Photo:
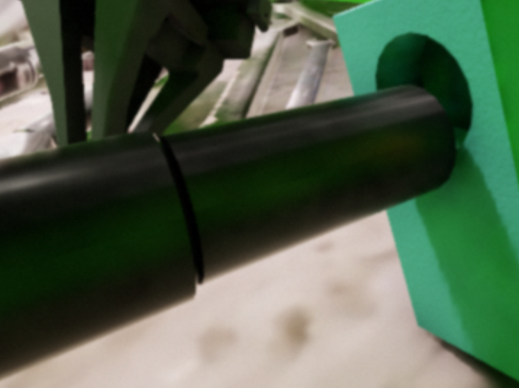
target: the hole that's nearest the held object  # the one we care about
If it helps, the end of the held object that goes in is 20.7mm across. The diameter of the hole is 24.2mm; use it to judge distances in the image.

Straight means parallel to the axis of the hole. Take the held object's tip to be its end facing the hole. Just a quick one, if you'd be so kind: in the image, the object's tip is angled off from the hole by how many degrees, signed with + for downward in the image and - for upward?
+7.2°

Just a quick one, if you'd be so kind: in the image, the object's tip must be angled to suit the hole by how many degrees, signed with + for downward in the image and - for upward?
-7.2°

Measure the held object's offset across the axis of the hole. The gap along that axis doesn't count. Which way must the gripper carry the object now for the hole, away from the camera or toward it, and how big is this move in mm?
Toward the camera, 3.2 mm.

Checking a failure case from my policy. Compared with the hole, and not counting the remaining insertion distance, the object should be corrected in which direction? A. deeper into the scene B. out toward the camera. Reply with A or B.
B

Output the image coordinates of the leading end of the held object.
[416, 137]

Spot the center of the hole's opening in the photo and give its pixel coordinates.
[418, 96]

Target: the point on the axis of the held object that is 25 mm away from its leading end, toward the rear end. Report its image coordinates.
[304, 171]

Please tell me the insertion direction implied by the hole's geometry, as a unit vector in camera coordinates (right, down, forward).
[0.78, -0.33, 0.54]

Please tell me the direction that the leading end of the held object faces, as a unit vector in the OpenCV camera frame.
[0.82, -0.21, 0.53]

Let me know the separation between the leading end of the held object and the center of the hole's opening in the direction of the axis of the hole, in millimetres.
2.0

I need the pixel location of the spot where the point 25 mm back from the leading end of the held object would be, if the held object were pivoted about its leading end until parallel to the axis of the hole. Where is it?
[310, 190]

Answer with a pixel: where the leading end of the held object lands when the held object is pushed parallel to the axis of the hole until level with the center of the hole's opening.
[423, 134]
